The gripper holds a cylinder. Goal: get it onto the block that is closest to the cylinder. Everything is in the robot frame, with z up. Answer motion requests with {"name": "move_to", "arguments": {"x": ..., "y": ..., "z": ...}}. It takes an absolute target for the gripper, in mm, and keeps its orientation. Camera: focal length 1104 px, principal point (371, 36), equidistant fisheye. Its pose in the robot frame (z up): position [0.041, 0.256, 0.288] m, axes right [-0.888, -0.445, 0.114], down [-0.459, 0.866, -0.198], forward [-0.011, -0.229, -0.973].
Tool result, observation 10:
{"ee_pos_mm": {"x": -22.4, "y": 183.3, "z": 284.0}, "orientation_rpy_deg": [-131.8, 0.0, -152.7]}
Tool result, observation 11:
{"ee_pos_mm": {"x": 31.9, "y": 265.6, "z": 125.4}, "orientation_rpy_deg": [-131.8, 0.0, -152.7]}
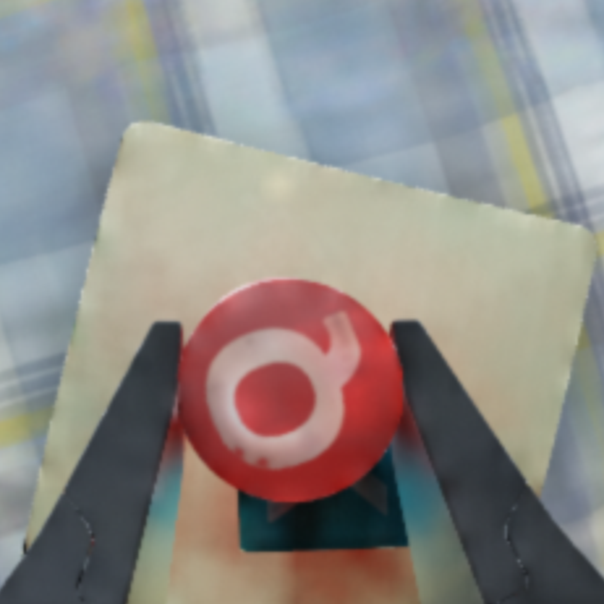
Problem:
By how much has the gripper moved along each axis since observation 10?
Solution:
{"x": 54.3, "y": 82.3, "z": -158.6}
